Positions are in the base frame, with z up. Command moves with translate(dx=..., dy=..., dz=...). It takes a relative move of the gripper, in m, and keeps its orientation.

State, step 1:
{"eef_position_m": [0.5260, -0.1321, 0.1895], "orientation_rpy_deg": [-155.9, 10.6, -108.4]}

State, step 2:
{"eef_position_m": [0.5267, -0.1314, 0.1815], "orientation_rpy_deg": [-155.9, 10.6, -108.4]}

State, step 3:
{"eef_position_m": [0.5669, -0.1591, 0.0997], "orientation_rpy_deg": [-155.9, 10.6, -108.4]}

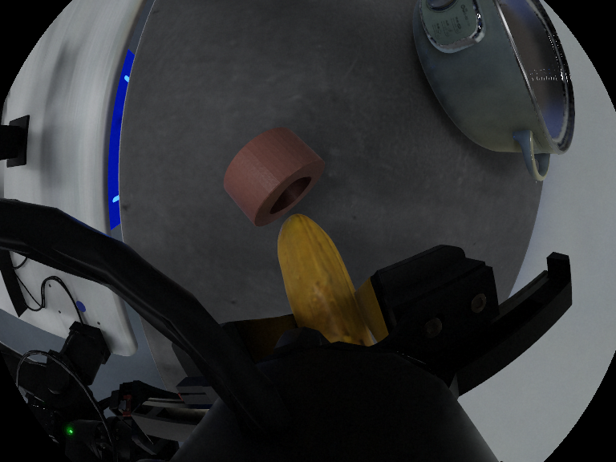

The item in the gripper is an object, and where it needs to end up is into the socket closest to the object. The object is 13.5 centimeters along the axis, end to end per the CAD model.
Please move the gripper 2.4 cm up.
translate(dx=0.0000, dy=0.0000, dz=0.0240)
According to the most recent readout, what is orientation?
[-155.9, 10.6, -108.4]
